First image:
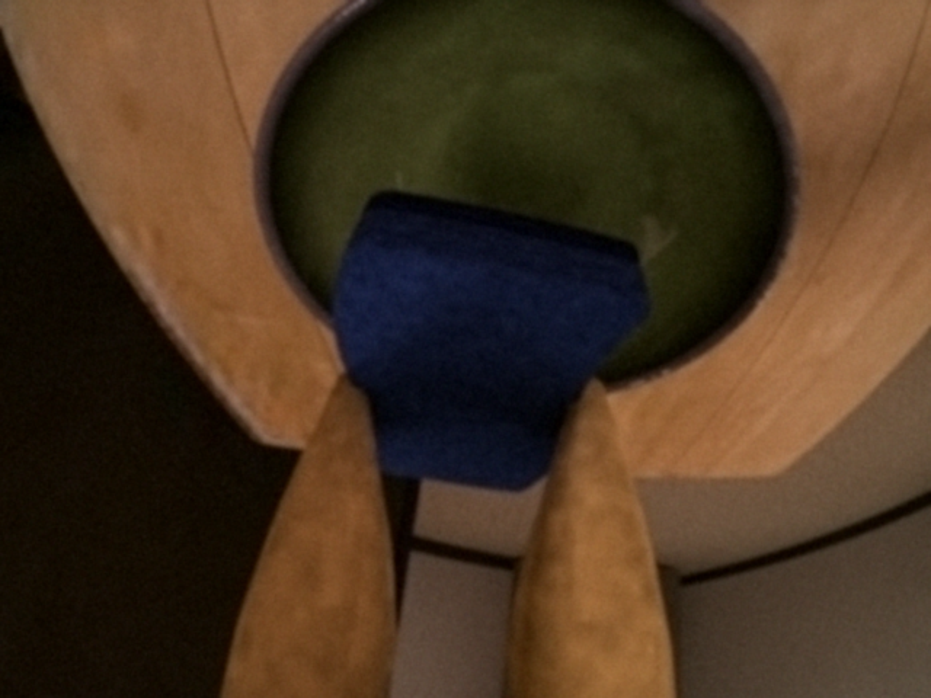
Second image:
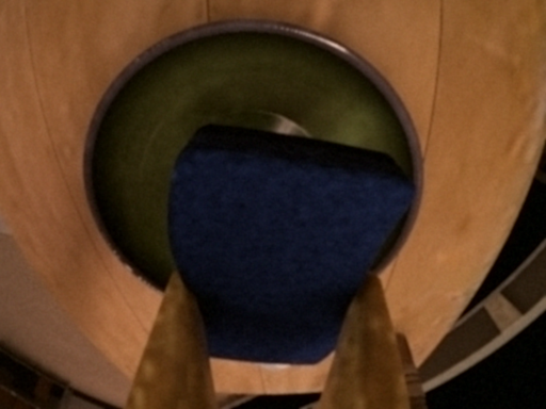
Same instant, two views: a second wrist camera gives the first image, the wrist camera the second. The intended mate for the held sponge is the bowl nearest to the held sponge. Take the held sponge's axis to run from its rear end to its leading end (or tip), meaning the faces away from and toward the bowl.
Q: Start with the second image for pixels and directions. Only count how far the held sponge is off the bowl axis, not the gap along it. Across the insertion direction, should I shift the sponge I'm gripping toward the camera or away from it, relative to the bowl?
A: I should shift it away from the camera.
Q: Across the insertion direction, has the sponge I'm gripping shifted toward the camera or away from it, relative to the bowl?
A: It has shifted toward the camera.
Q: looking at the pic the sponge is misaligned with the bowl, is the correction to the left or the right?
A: to the left
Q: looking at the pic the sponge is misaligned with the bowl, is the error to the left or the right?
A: to the right
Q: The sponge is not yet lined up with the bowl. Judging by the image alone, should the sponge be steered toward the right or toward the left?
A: Toward the left
